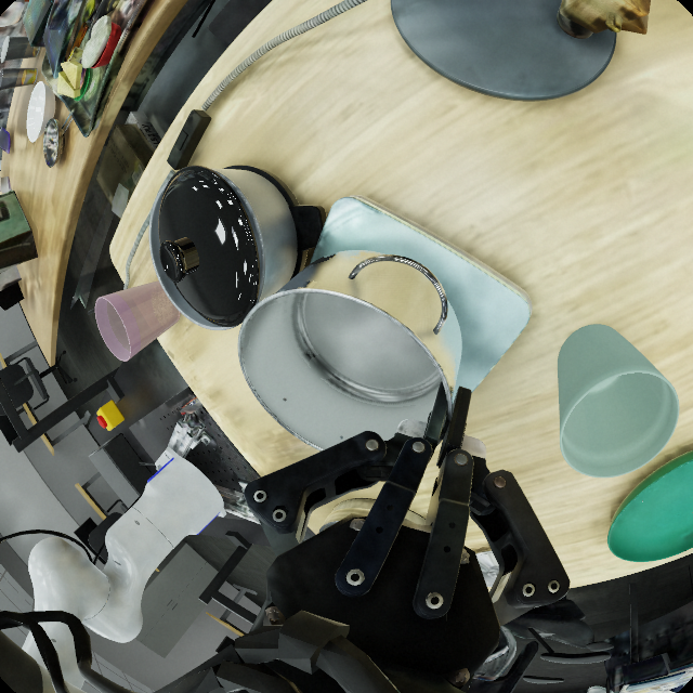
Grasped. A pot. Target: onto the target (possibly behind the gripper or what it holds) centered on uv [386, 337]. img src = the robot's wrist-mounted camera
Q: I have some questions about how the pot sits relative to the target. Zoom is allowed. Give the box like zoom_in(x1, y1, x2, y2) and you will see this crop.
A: zoom_in(120, 110, 550, 540)
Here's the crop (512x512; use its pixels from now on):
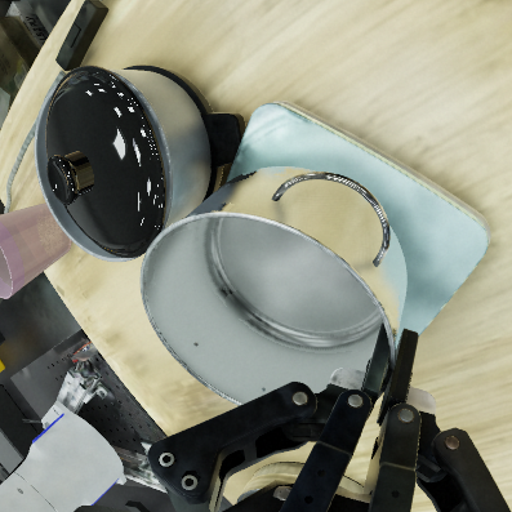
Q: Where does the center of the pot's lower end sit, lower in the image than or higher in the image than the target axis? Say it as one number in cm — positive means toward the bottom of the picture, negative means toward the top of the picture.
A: -1.33
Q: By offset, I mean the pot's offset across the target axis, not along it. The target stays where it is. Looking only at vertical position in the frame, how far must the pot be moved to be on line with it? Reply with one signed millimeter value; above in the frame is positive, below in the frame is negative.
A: -13.3 mm
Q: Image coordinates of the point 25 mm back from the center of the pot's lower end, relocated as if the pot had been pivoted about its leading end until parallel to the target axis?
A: (282, 285)
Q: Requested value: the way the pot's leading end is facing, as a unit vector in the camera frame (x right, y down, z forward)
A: [0.39, -0.59, 0.71]
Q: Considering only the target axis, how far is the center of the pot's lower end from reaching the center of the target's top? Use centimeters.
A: 2.11 cm
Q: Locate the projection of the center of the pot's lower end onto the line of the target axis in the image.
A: (305, 287)
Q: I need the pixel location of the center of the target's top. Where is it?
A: (317, 270)
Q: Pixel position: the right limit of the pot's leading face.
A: (399, 282)
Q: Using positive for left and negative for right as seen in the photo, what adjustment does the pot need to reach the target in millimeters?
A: -3.7 mm
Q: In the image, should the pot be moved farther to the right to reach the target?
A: Yes
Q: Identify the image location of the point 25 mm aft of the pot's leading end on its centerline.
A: (283, 292)
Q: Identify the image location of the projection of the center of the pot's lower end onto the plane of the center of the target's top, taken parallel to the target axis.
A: (312, 249)
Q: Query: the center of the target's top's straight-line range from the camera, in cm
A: 23.0 cm
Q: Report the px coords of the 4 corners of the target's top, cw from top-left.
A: (258, 94), (500, 236), (357, 405), (185, 296)
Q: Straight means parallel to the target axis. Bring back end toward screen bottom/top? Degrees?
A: Toward screen top, 10.1°
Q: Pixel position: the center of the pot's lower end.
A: (300, 263)
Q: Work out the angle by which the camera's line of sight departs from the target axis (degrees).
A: 30.7
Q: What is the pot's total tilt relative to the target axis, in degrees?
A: 10.1
